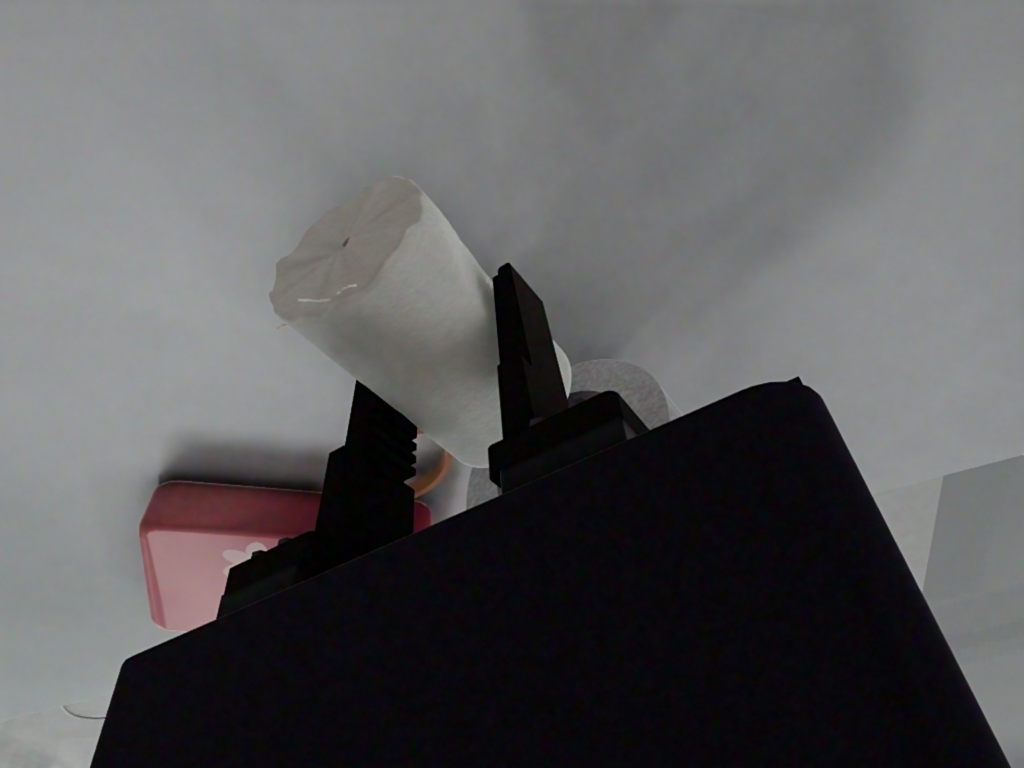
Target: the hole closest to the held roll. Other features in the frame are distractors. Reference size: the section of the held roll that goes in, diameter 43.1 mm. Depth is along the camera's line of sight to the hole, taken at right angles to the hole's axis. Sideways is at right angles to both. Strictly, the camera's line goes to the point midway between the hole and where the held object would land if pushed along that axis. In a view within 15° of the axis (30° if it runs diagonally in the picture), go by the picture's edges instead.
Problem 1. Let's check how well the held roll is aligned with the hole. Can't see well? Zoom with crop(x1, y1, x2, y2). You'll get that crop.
crop(230, 110, 700, 580)
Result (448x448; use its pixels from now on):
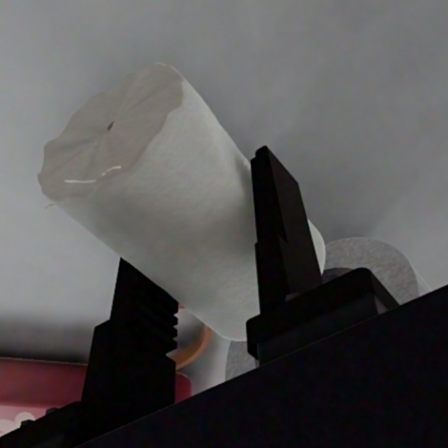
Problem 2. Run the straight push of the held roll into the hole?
No. Tilt the held roll's rear end 5° away from the viewer, pivoting on its leading end. Then slide it straight in.
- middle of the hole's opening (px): (313, 327)
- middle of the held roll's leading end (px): (264, 278)
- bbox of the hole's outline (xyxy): [254, 267, 377, 393]
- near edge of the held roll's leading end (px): (300, 313)
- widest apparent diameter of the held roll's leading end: 143 px
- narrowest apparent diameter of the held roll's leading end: 91 px
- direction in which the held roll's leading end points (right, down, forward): [0.55, 0.55, 0.63]
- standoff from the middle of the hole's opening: 27.2 mm
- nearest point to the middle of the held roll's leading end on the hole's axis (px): (263, 279)
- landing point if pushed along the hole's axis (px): (314, 326)
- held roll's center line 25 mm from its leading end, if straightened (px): (211, 227)
